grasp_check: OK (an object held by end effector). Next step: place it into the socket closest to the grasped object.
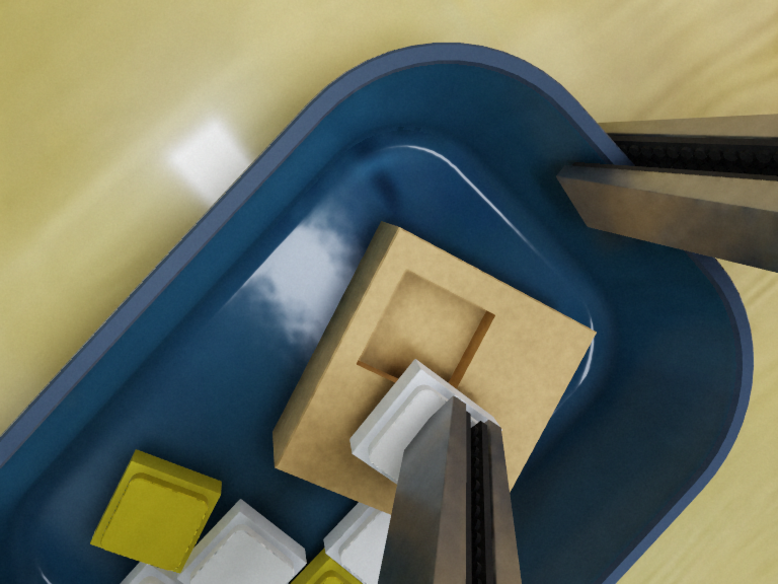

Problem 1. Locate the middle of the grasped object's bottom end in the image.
(422, 427)

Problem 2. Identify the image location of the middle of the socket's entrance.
(426, 339)

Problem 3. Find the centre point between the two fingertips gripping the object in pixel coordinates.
(452, 441)

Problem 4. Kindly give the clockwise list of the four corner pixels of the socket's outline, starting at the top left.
(405, 268), (495, 315), (447, 406), (355, 364)

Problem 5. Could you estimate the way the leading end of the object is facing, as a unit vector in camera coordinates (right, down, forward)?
[-0.12, -0.21, 0.97]

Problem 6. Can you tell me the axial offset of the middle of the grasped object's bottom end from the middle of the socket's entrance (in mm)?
10.4

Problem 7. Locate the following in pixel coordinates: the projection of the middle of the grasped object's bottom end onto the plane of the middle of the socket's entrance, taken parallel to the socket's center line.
(414, 415)

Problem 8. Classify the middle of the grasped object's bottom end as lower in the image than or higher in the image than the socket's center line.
lower

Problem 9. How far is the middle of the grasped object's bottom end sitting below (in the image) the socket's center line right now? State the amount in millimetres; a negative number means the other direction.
24.5

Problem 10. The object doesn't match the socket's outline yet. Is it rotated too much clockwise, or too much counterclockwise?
It's rotated too much clockwise.

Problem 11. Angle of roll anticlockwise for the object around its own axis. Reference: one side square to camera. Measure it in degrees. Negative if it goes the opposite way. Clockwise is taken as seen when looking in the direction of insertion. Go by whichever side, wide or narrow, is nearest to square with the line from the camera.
29

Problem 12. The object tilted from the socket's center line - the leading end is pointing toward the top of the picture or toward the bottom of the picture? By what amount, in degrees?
3° up

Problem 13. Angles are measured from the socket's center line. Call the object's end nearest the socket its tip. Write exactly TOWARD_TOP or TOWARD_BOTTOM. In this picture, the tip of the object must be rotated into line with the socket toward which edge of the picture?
TOWARD_BOTTOM

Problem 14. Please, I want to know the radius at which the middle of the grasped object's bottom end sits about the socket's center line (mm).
24.8
